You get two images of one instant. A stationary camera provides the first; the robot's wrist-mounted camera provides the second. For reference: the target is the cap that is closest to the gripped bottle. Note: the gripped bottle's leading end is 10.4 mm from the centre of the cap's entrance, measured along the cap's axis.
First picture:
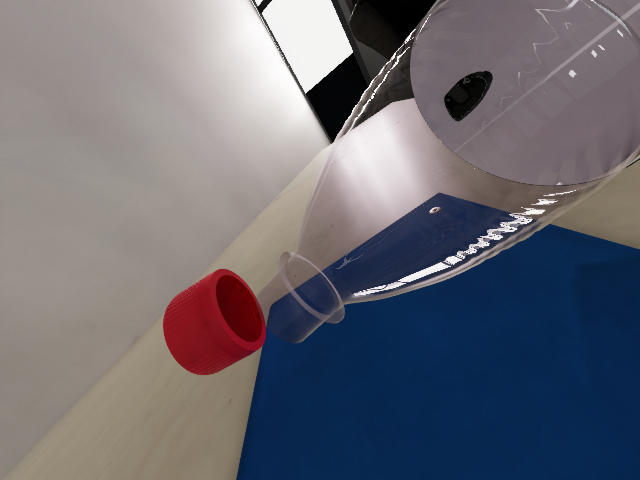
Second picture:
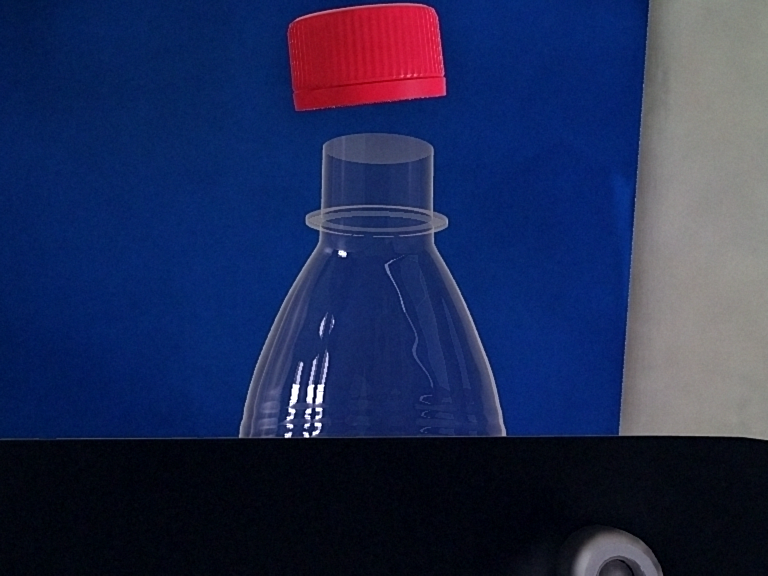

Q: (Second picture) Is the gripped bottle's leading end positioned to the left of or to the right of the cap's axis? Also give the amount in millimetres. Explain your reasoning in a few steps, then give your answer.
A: Leading end at (378, 149), cap at (370, 102)
Gap along the axis ≈ 10.4 mm
Pushed straight in, it lands at (373, 102)
Its miss has a component of 2.9 px right
Scale that way ≈ 4.6 px/mm
Offset = 2.9 / 4.6 = 0.6 mm
So: 0.6 mm right
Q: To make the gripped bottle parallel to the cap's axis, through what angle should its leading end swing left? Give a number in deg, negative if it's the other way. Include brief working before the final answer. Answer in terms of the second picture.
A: Leading end at (378, 149)
50 mm back along its center line: (374, 369)
If it were straight, that would be at (399, 356)
The difference has a component of 25.1 px left
At about 4.29 px/mm, that's 25.1 / 4.29 = 5.9 mm
Its rear end leans asin(5.9 / 50) = 7° that way, so its leading end points right
So: 7
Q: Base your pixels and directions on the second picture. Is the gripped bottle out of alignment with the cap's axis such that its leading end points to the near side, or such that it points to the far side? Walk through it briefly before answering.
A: If it were straight, the gripped bottle would be seen about 93° from end-on
It's seen about 74° from end-on
Its rear end leans 93 - 74 = 19° to the near side, so its leading end points to the far side
So: Far side
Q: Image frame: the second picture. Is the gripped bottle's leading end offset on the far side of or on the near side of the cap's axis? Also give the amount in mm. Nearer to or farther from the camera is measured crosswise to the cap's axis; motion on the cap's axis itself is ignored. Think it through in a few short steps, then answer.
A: The second picture: leading end at (378, 149), cap at (370, 102)
The first picture: leading end at (283, 312), cap at (241, 306)
Let g be the gap along the axis, d the offset away from the second picture's camera, and s the offset to the right in the second picture
s ≈ 0.6 mm
In the second picture it looks 10.5 mm out along the axis: 1.0 g + 0.01 d = 10.5
In the first picture it looks 10.3 mm across the axis (down is positive): 0.89 d - 0.45 s = 10.3
Solving: g = 10.4 mm, d = 11.9 mm
So: 11.9 mm to the far side
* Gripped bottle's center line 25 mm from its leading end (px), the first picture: (328, 269)
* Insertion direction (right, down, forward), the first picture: [-0.86, 0.51, -0.02]
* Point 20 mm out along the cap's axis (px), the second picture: (380, 197)
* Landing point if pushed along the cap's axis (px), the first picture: (260, 326)
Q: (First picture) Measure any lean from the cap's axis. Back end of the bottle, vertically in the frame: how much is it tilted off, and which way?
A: 13°, up
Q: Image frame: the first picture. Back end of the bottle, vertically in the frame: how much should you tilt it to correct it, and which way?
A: 13°, down
